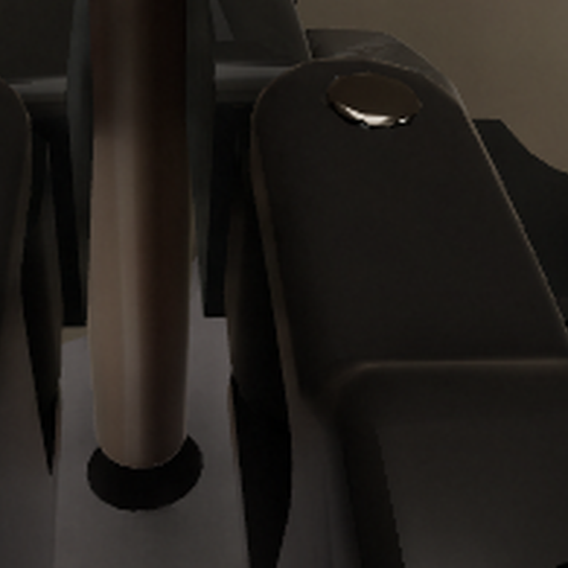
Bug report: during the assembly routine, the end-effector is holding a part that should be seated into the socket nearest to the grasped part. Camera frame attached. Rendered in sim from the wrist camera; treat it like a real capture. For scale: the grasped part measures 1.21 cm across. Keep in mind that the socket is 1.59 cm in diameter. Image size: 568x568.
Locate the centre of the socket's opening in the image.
(144, 466)

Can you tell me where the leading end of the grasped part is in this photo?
(140, 436)

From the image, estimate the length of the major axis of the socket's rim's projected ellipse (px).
116 px

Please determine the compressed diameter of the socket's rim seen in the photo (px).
85 px

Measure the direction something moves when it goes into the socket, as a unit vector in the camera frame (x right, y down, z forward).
[0.13, 0.75, 0.65]

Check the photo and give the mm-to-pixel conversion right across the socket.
7.3

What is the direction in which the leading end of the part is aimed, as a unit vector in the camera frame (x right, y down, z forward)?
[0.01, 0.72, 0.69]

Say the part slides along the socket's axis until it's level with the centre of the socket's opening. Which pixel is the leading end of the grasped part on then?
(145, 457)

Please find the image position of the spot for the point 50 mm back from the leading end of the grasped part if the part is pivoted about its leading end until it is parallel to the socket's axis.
(74, 95)

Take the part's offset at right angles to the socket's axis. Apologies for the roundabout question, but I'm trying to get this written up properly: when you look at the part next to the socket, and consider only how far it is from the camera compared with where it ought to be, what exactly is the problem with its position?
It's too far from the camera

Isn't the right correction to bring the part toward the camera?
Yes

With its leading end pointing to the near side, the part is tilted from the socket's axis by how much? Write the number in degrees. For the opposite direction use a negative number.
-4

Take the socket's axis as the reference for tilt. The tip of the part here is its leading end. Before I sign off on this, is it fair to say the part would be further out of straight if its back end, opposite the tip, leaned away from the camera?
No

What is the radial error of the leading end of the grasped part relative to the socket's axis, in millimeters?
1.6 mm
